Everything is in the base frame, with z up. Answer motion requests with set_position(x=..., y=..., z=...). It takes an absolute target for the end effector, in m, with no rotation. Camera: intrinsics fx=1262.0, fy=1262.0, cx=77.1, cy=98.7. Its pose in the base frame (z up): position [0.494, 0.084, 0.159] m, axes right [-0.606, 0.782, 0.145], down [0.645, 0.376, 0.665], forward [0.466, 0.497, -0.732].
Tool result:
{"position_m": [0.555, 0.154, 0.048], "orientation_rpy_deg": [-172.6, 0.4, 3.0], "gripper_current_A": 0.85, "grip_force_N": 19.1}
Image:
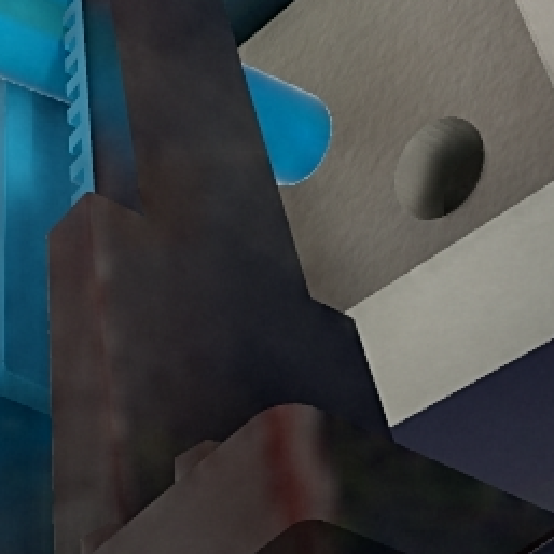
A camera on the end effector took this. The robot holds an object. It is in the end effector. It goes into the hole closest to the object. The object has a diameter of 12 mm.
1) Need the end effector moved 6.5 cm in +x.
set_position(x=0.620, y=0.154, z=0.048)

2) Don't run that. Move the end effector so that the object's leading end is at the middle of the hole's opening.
set_position(x=0.549, y=0.175, z=0.047)
